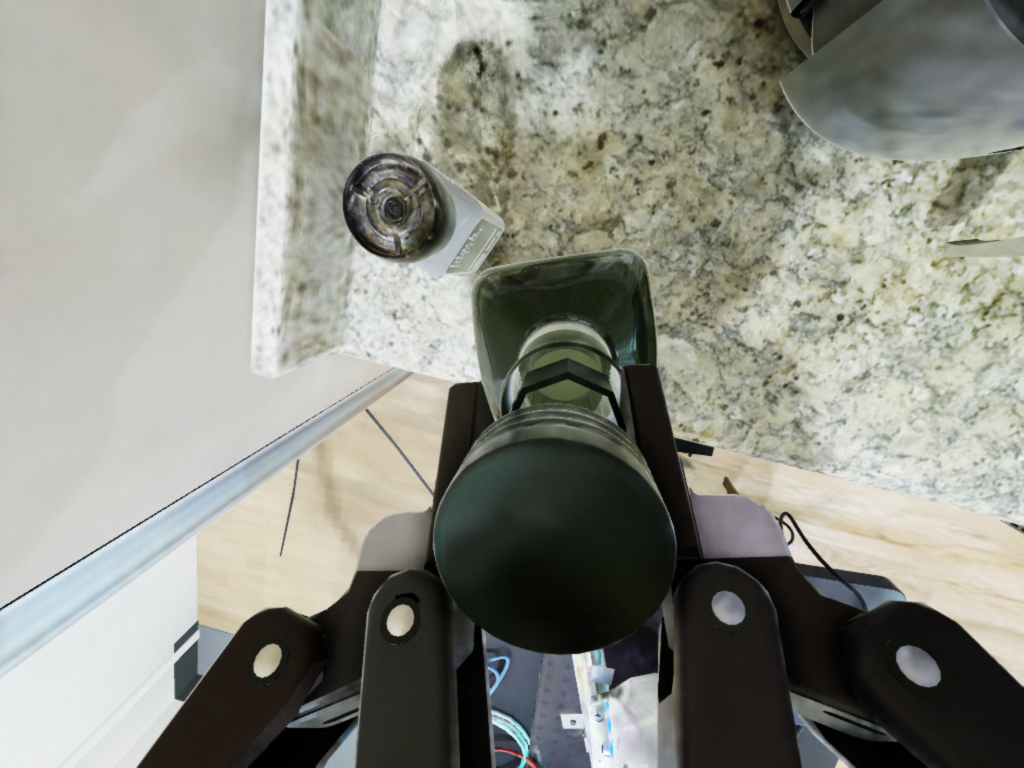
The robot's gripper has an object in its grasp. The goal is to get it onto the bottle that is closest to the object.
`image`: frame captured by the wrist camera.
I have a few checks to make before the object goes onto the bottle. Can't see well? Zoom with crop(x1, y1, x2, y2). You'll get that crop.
crop(370, 280, 730, 640)
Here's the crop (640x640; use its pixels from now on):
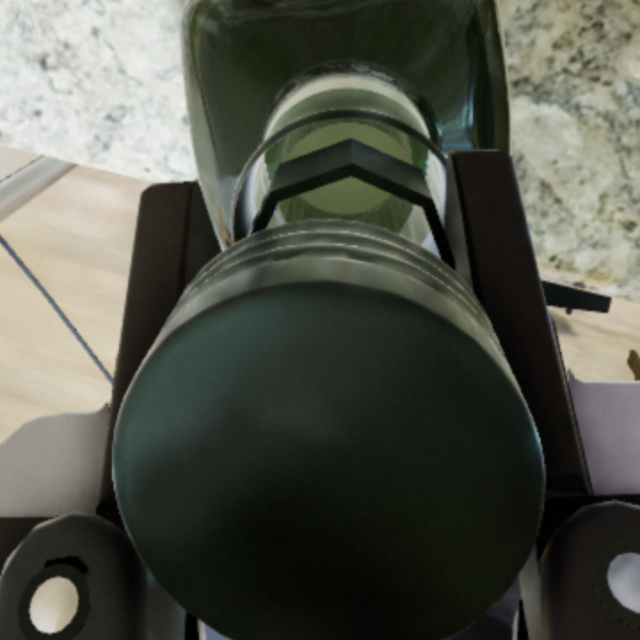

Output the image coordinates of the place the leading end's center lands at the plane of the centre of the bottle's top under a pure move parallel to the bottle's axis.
(331, 291)

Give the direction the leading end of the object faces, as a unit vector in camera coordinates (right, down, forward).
[0.12, -0.23, 0.97]

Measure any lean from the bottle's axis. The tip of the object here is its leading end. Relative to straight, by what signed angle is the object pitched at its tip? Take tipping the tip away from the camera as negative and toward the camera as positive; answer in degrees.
-3°

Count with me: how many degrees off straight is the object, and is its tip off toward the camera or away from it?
3 degrees, away from the camera.

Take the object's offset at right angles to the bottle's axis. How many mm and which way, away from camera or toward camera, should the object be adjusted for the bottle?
2.6 mm toward the camera.

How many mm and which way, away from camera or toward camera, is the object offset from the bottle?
2.6 mm away from the camera.

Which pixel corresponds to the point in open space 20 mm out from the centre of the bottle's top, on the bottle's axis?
(346, 354)

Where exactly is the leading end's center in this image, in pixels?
(327, 377)
